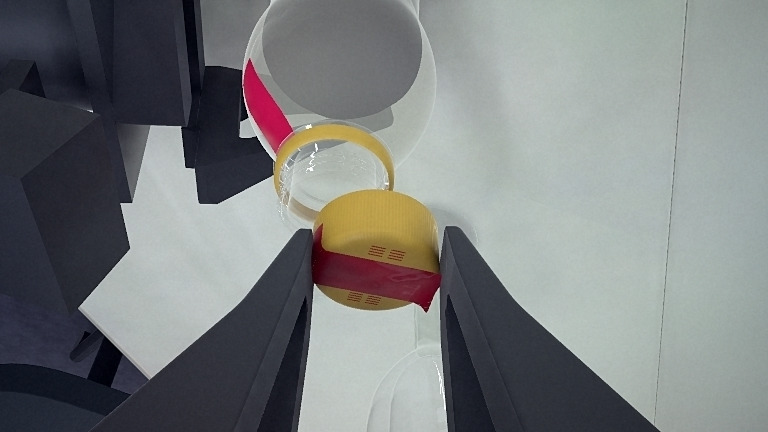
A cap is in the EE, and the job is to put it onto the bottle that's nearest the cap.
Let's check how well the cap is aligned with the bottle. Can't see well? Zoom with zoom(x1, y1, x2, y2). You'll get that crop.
zoom(260, 70, 550, 360)
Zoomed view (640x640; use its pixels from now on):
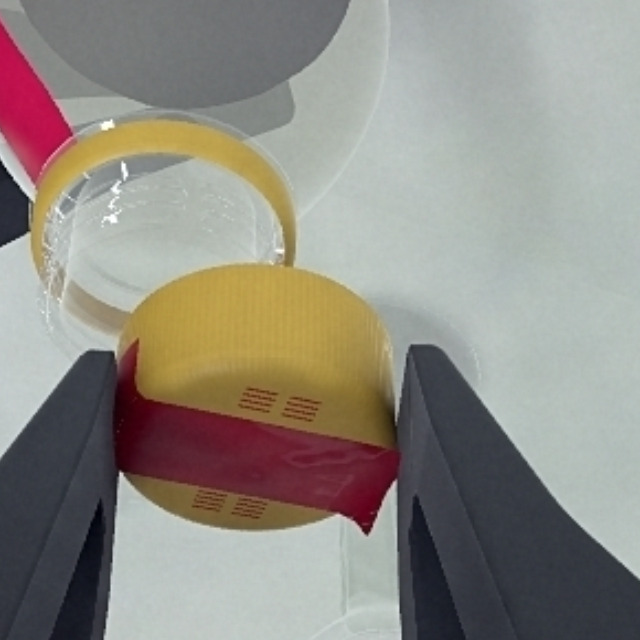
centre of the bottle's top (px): (159, 319)
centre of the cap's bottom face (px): (254, 361)
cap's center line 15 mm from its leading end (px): (253, 473)
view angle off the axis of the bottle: 43 degrees
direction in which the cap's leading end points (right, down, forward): [0.00, -0.73, 0.69]
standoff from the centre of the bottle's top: 4.7 mm
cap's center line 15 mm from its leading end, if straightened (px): (255, 467)
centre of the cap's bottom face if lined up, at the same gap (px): (157, 349)
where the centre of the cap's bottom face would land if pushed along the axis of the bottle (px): (254, 331)

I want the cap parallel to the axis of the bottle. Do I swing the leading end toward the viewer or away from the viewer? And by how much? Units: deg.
away, 4 degrees

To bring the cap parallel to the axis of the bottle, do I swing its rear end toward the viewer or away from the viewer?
toward

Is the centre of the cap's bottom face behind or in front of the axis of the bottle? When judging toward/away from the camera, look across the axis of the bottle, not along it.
behind

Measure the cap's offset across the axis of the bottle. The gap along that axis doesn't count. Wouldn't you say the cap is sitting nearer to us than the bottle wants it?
No

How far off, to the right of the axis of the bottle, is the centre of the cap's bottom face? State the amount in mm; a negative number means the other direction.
+10.6

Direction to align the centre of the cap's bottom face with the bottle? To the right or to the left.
left
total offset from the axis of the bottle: 10.6 mm
